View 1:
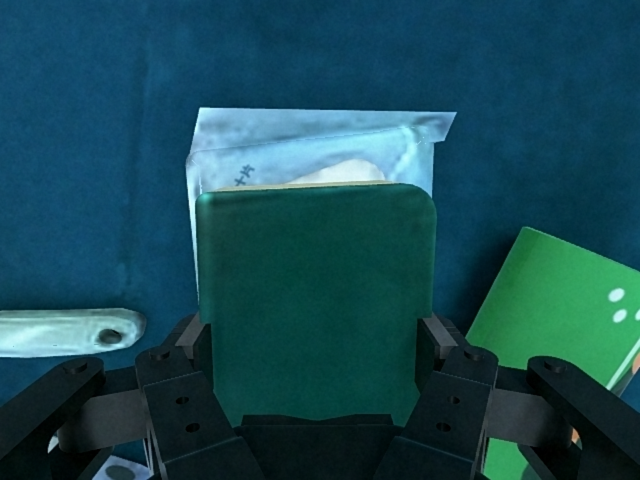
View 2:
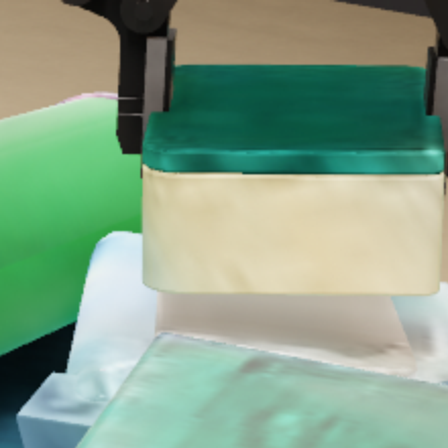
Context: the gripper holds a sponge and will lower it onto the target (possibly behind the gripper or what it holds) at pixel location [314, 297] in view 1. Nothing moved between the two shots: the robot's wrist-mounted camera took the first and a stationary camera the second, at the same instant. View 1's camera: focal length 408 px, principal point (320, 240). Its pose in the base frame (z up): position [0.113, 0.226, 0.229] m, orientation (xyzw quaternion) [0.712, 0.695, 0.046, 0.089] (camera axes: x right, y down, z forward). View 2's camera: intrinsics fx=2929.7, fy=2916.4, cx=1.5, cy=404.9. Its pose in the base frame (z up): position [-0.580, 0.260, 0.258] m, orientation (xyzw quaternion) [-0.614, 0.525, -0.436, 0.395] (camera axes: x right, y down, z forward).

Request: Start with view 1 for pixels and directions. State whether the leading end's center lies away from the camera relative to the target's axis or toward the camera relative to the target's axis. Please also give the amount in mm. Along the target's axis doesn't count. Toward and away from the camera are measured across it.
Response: 0.3 mm away
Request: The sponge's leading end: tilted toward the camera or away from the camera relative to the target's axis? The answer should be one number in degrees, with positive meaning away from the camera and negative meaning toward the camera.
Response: 2
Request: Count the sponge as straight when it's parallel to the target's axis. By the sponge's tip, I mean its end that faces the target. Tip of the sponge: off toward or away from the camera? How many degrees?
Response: Away, 2°
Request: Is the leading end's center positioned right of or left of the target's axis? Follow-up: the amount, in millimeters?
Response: 0.3 mm right
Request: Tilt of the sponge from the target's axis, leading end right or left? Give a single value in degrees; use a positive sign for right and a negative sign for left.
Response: -7
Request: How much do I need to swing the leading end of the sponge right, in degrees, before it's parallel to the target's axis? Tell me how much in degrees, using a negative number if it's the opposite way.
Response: 7
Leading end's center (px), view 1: (311, 312)
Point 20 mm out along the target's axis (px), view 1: (310, 313)
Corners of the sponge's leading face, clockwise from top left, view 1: (213, 180), (406, 180), (396, 426), (224, 433)
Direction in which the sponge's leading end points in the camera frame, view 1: [-0.07, -0.17, 0.98]
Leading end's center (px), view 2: (292, 241)
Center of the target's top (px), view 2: (283, 307)
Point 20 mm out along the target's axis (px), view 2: (294, 234)
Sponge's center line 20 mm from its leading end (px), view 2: (294, 167)
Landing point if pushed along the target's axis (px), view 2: (282, 306)
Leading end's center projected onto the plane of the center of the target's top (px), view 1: (314, 297)
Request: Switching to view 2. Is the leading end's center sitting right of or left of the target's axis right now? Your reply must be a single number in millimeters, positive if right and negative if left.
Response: -0.2
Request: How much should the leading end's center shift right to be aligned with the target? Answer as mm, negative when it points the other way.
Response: 0.2
